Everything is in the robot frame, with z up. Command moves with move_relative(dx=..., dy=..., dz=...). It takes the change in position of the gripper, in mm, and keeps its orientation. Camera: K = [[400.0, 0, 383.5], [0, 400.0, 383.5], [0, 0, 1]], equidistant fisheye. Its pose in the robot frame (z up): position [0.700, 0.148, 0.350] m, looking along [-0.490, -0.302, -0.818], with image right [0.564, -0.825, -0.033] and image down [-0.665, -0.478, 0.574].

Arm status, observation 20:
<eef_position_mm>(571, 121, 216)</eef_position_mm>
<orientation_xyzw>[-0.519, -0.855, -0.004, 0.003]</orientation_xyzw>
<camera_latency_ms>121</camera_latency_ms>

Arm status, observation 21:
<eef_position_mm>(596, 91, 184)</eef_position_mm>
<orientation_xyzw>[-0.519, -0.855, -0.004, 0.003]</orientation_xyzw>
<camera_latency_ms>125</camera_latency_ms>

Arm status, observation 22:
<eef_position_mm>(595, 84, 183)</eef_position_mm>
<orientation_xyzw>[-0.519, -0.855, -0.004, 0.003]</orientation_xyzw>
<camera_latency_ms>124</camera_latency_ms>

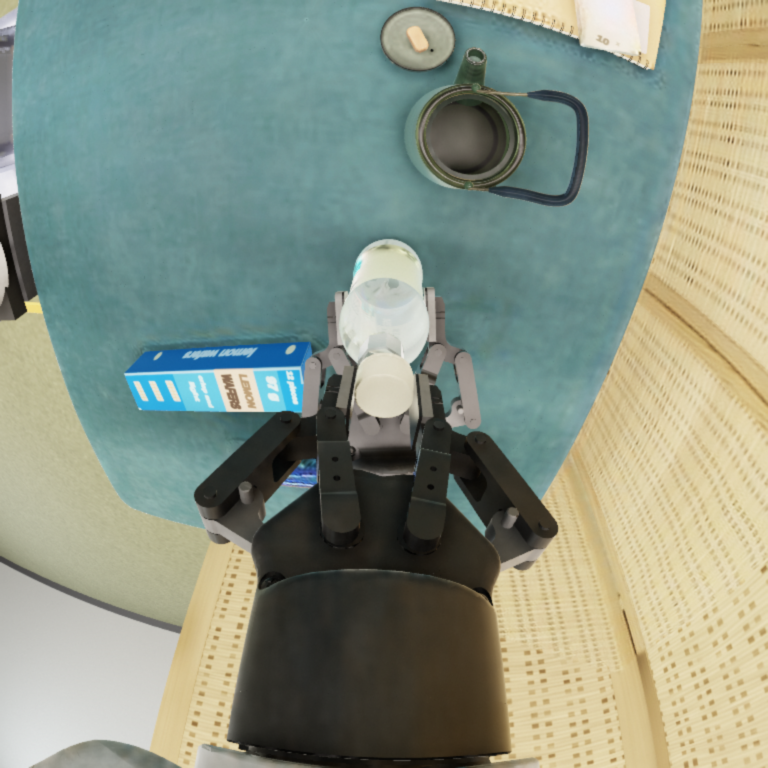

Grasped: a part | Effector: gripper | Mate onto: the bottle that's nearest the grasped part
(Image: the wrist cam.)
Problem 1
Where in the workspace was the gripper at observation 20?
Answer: (571, 121, 216)

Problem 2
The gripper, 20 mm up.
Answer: move_relative(dx=0, dy=0, dz=20)

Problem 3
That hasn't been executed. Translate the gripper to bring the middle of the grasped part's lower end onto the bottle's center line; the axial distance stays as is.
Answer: move_relative(dx=2, dy=4, dz=0)
